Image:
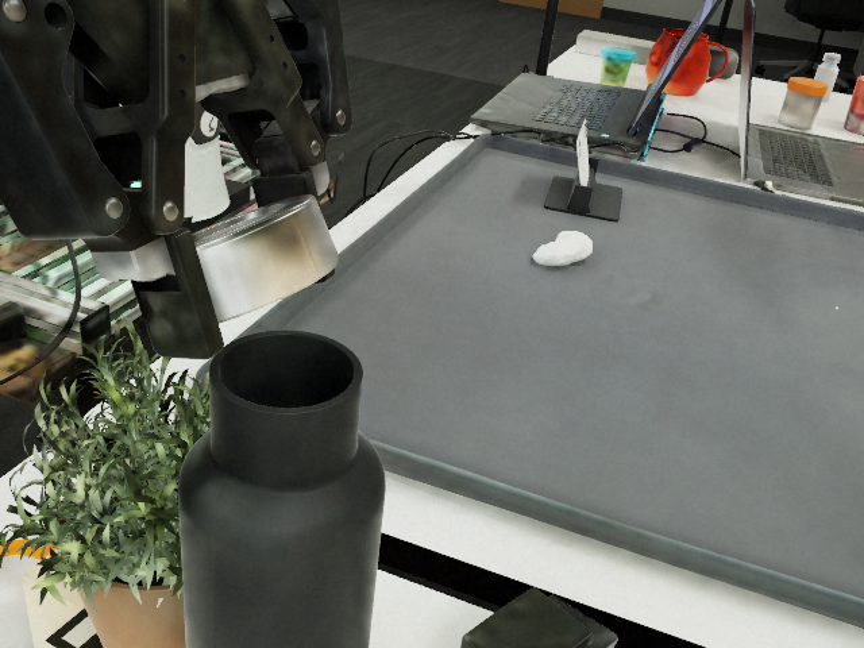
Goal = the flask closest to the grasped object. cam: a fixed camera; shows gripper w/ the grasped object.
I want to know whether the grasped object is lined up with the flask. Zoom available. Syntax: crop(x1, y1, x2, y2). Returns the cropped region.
crop(100, 140, 480, 520)
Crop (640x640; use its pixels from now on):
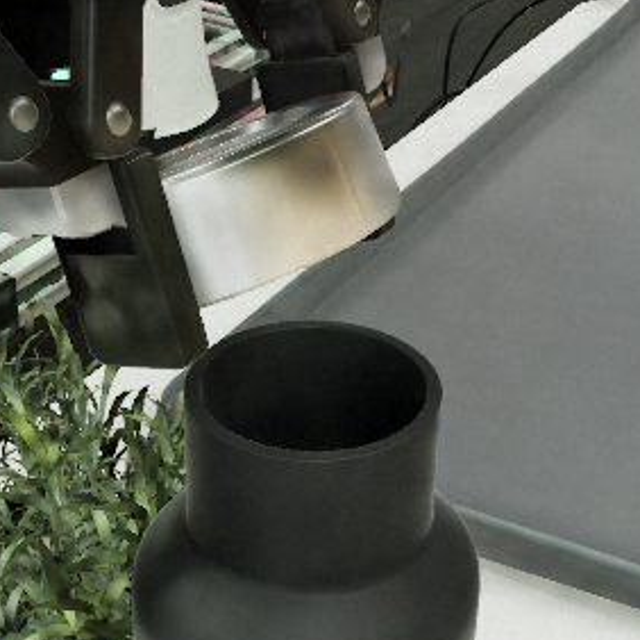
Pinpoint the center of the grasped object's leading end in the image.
[263, 257]
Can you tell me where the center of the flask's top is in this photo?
[315, 384]
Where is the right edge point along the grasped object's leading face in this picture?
[404, 201]
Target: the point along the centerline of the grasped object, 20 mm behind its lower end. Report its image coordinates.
[220, 158]
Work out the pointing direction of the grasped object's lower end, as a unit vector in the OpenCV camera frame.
[0.34, 0.90, 0.27]
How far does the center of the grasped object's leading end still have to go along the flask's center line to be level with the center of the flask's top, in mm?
22.9 mm
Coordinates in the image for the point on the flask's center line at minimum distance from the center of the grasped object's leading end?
[318, 280]
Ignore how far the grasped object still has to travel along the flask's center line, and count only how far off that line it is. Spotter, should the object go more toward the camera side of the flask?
Yes
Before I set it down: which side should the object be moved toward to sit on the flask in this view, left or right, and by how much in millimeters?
Right, 10.2 millimeters
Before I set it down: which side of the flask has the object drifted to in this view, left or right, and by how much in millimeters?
Left, 10.2 millimeters
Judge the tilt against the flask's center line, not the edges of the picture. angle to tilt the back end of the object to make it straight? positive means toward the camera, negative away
+17°
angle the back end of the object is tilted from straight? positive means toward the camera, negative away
-17°
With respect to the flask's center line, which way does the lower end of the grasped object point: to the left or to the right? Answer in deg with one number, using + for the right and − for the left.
24
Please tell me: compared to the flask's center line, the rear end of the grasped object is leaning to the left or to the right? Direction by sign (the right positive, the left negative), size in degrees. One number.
-24
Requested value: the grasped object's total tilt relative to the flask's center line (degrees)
29 degrees
